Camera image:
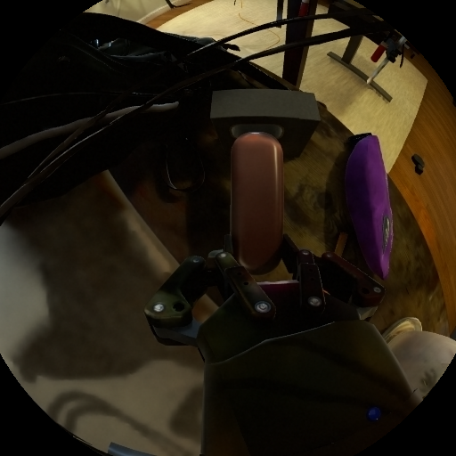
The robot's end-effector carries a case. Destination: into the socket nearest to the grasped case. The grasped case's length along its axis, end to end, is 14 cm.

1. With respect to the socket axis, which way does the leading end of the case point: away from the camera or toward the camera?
Toward
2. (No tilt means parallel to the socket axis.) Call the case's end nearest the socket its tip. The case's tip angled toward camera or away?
toward
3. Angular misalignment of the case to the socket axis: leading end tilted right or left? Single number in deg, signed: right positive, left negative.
0
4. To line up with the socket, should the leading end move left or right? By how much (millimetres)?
0.5 mm right
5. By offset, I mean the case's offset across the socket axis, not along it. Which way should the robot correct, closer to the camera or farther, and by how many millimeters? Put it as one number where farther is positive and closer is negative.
+14.0 mm
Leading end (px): (256, 134)
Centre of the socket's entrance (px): (256, 132)
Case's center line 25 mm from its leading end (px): (257, 157)
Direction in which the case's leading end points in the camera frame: [0.01, -1.00, -0.10]
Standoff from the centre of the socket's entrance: 11.0 mm
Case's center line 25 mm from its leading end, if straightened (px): (256, 156)
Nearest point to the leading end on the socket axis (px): (257, 140)
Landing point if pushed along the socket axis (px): (256, 125)
